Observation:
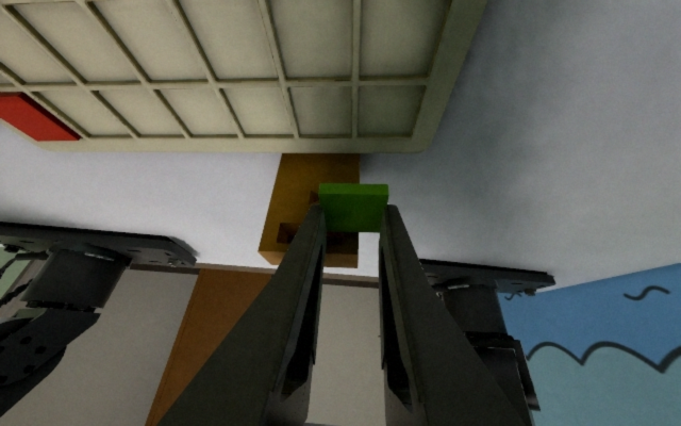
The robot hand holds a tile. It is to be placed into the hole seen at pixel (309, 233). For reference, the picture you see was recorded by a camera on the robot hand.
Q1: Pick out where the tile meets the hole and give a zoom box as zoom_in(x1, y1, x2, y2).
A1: zoom_in(220, 100, 520, 400)
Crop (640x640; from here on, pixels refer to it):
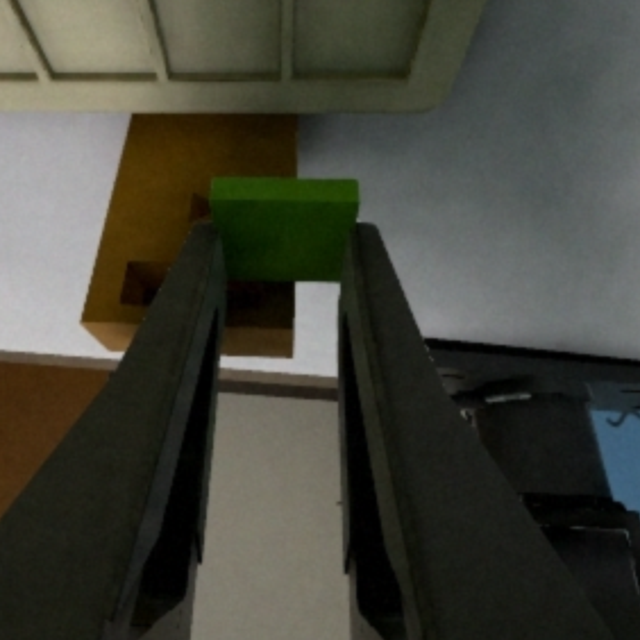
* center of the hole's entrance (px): (191, 284)
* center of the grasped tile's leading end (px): (282, 271)
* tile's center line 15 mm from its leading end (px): (283, 226)
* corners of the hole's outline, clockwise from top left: (127, 261), (261, 264), (259, 309), (118, 304)
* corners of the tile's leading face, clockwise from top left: (224, 259), (342, 262), (343, 283), (221, 280)
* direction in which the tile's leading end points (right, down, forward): [0.03, 0.60, 0.80]
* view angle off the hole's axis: 27°
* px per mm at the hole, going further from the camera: 4.1
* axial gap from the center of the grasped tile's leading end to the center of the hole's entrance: 4.0 mm
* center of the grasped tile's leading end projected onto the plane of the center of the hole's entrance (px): (282, 279)
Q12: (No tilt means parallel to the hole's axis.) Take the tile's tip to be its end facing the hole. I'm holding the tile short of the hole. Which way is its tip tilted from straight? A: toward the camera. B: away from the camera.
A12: A
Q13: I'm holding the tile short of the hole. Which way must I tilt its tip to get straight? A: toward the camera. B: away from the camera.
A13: B
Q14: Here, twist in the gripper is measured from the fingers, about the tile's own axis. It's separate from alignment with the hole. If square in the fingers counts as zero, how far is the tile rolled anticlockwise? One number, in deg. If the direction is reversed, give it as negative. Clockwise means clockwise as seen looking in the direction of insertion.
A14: 1
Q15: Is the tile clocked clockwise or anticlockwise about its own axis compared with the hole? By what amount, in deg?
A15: 1° anticlockwise
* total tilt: 7°
